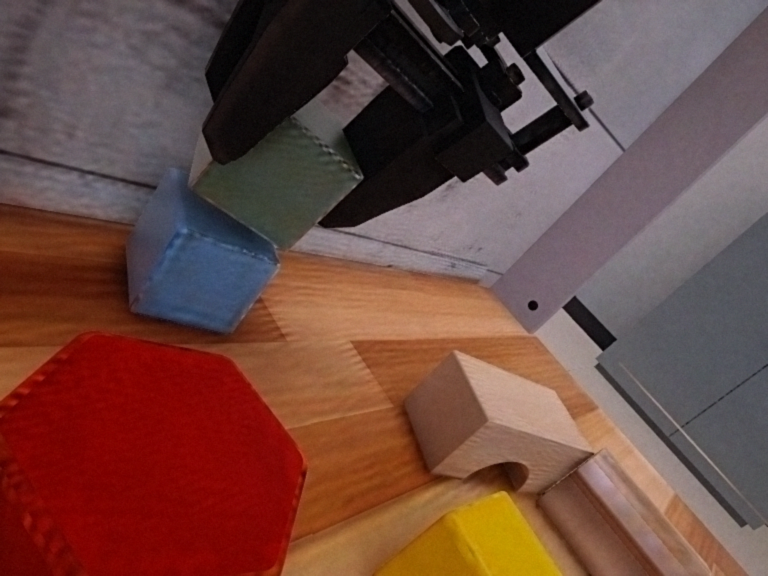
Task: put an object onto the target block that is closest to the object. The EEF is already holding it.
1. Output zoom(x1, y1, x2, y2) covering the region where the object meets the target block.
zoom(80, 20, 390, 330)
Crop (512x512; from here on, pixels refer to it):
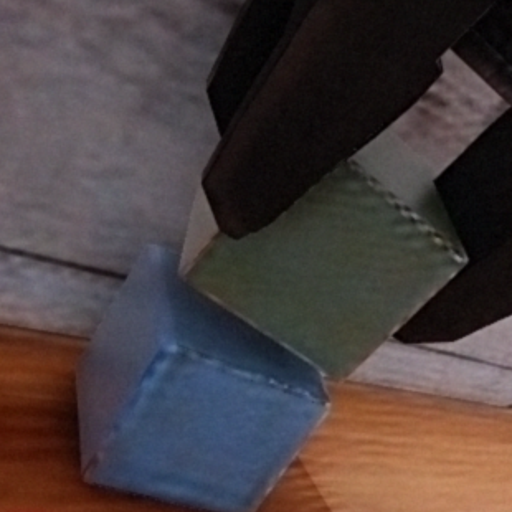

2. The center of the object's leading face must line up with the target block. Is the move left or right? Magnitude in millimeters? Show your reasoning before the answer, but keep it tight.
Leading end at [266, 286], target block at [242, 321]
Gap along the axis ≈ 7.6 mm
Pushed straight on, it lands at [242, 321]
Its miss has a component of 0.0 px right
Scale that way ≈ 6.35 px/mm
Offset = 0.0 / 6.35 = 0.0 mm
Final answer: 0.0 mm

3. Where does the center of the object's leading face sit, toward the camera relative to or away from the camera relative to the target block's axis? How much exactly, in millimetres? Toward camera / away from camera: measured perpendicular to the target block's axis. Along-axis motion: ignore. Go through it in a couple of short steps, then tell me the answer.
Leading end at [266, 286], target block at [242, 321]
Gap along the axis ≈ 7.6 mm
Pushed straight on, it lands at [242, 321]
Its miss has a component of 0.5 px away from the camera
Scale that way ≈ 2.67 px/mm
Offset = 0.5 / 2.67 = 0.2 mm
Final answer: away, 0.2 mm

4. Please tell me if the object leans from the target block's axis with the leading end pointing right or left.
left

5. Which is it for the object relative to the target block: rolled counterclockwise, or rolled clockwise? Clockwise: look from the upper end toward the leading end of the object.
clockwise

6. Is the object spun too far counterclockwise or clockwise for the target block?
Clockwise

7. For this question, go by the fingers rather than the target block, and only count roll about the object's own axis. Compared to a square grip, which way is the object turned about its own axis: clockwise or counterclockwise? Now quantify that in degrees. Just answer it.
clockwise, 11 deg

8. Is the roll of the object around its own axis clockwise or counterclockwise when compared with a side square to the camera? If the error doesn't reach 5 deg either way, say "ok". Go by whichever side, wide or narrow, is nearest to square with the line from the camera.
counterclockwise

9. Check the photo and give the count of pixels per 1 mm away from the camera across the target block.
2.7

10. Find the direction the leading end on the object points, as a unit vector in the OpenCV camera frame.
[-0.72, 0.60, 0.35]

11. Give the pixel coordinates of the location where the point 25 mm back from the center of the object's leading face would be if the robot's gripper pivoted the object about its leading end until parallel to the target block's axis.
[350, 160]

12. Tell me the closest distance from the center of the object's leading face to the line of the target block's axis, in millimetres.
0.2 mm

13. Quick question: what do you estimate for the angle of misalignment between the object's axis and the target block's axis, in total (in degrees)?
8 deg
